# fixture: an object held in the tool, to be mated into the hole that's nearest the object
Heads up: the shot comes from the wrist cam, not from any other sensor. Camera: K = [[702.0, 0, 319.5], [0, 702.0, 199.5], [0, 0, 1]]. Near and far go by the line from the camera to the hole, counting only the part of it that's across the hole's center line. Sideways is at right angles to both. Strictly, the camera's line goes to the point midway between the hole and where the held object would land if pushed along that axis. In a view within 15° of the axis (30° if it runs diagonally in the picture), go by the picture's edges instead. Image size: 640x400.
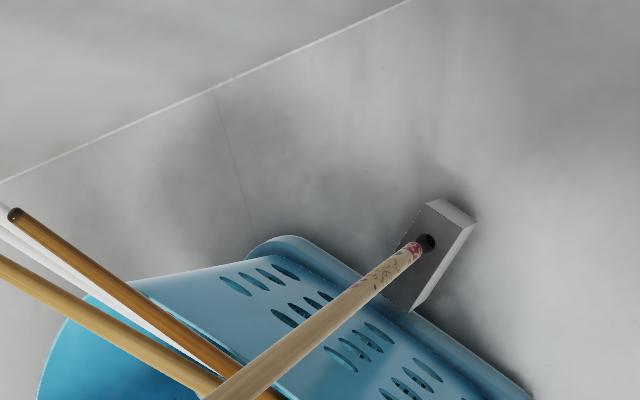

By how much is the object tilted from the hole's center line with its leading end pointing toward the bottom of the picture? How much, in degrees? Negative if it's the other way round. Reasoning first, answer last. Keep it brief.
Leading end at (414, 249)
50 mm back along its center line: (377, 279)
If it were straight, that would be at (372, 270)
The difference has a component of 10.2 px toward the bottom of the picture
At about 2.9 px/mm, that's 10.2 / 2.9 = 3.5 mm
Its tail end leans asin(3.5 / 50) = 4° that way, so its leading end points toward the top of the picture
So: -4
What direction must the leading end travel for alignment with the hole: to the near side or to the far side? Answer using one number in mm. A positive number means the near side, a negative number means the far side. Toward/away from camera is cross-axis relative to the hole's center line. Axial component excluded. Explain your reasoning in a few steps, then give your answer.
Leading end at (414, 249), hole at (425, 243)
Gap along the axis ≈ 11.9 mm
Pushed straight in, it lands at (422, 245)
Its miss has a component of 3.8 px to the far side
Scale that way ≈ 2.24 px/mm
Offset = 3.8 / 2.24 = 1.7 mm
So: 1.7
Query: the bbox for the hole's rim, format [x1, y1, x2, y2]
[415, 233, 435, 253]
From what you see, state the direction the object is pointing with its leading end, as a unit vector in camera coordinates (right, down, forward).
[0.38, -0.14, 0.92]
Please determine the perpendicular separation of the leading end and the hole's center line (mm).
1.7 mm
